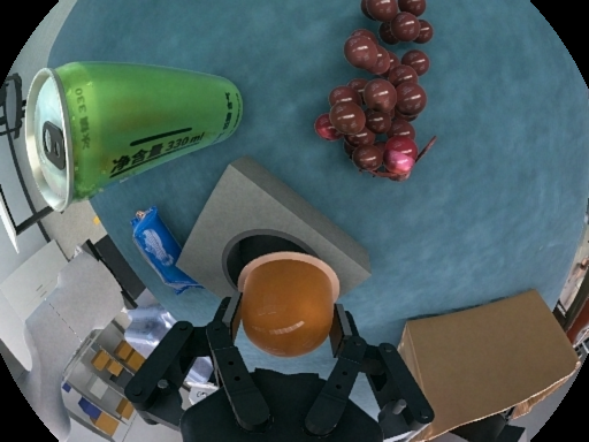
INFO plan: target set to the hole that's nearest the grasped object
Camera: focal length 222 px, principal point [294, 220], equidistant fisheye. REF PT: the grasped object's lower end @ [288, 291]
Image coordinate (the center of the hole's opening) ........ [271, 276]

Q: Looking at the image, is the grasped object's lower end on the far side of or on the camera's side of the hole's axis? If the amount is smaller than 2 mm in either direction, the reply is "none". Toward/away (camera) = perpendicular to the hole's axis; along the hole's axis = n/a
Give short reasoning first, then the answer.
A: Leading end at [288, 291], hole at [271, 276]
Gap along the axis ≈ 18.6 mm
Pushed straight in, it lands at [292, 276]
Its miss has a component of 6.5 px towards the camera
Scale that way ≈ 0.82 px/mm
Offset = 6.5 / 0.82 = 7.9 mm
=> camera's side

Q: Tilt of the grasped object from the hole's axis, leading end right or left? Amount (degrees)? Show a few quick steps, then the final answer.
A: Leading end at [288, 291]
50 mm back along its center line: [285, 346]
If it were straight, that would be at [273, 344]
The difference has a component of 11.6 px right
At about 1.56 px/mm, that's 11.6 / 1.56 = 7.4 mm
Its back end leans asin(7.4 / 50) = 9° that way, so its leading end points left
=> 9 deg left
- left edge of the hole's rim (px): [226, 260]
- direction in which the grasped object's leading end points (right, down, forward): [0.02, -0.49, 0.87]
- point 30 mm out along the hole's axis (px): [262, 301]
